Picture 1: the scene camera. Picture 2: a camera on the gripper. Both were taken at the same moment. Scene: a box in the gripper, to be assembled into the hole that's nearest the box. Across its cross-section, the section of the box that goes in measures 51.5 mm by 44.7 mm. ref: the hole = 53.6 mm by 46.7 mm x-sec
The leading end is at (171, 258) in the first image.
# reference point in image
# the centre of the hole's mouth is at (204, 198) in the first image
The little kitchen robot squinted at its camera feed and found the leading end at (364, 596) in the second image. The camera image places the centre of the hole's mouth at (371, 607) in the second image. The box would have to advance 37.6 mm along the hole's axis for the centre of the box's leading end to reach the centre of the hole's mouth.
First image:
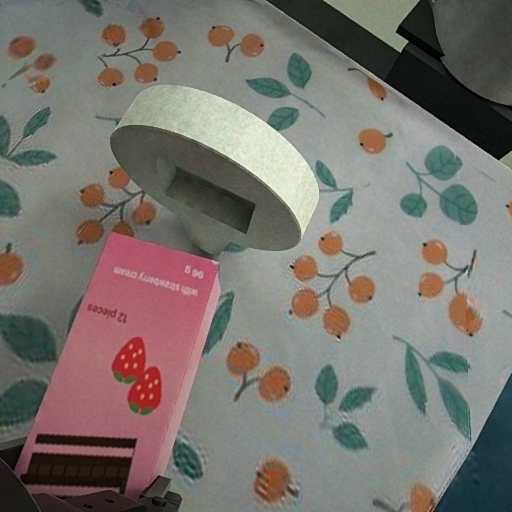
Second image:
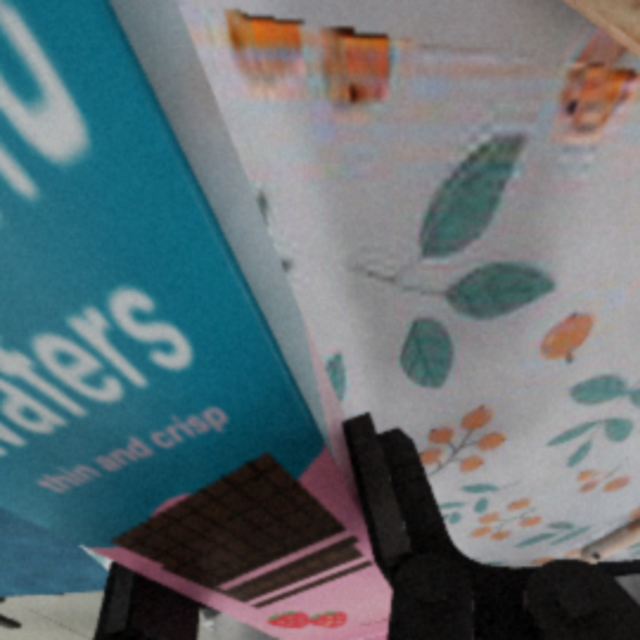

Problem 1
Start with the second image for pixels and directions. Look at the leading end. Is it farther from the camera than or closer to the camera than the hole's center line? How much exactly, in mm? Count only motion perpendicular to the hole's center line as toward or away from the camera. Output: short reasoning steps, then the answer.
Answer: The second image: leading end at (364, 596), hole at (371, 607)
The first image: leading end at (171, 258), hole at (204, 198)
Let g be the gap along the axis, d the offset away from the second image's camera, and s the offset to the right in the second image
s ≈ -1.9 mm
In the second image it looks 5.8 mm out along the axis: 0.28 g + 0.96 d + 0.01 s = 5.8
In the first image it looks 33.4 mm out along the axis: 0.94 g + 0.32 d + 0.12 s = 33.4
Solving: g = 37.4 mm, d = -4.9 mm
Answer: 4.9 mm closer
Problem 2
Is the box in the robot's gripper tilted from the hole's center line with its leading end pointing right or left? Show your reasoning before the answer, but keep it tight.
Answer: Leading end at (364, 596)
50 mm back along its center line: (329, 557)
If it were straight, that would be at (350, 553)
The difference has a component of 21.5 px left
At about 2.72 px/mm, that's 21.5 / 2.72 = 7.9 mm
Its tail end leans asin(7.9 / 50) = 9° that way, so its leading end points right
Answer: Right
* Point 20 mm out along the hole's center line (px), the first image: (187, 230)
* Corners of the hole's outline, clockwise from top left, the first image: (154, 154), (255, 204), (246, 234), (163, 194)
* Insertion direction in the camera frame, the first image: [0.42, -0.86, 0.29]
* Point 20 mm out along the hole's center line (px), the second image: (368, 596)
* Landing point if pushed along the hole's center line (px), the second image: (370, 617)
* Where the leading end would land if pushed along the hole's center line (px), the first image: (206, 195)
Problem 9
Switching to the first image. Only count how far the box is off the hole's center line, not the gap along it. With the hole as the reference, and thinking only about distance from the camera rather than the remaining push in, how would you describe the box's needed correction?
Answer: Further from the camera
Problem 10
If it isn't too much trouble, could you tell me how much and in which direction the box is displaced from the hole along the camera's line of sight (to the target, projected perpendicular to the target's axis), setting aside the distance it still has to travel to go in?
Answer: 5.4 mm toward the camera
